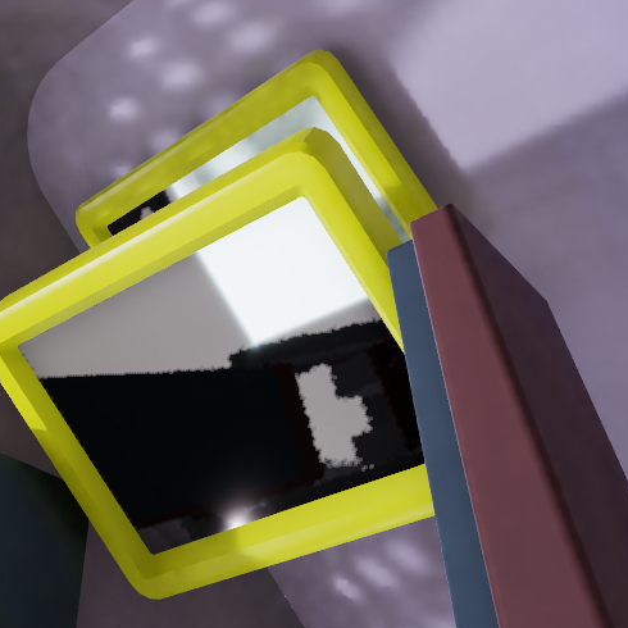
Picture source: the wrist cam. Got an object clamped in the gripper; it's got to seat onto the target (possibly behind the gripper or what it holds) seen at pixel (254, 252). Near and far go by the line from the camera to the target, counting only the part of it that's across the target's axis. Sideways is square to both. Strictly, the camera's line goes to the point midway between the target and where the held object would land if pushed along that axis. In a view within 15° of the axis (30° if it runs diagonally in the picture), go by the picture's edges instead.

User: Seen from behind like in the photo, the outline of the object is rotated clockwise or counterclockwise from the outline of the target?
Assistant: clockwise

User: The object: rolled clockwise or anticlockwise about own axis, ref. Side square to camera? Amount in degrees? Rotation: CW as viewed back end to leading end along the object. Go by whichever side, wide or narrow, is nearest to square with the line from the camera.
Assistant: 29° clockwise
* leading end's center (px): (236,364)
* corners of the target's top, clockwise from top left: (63,217), (314,51), (480,295), (203,423)
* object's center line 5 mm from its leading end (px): (222,389)
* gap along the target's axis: 28 mm
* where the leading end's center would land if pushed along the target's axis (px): (298,261)
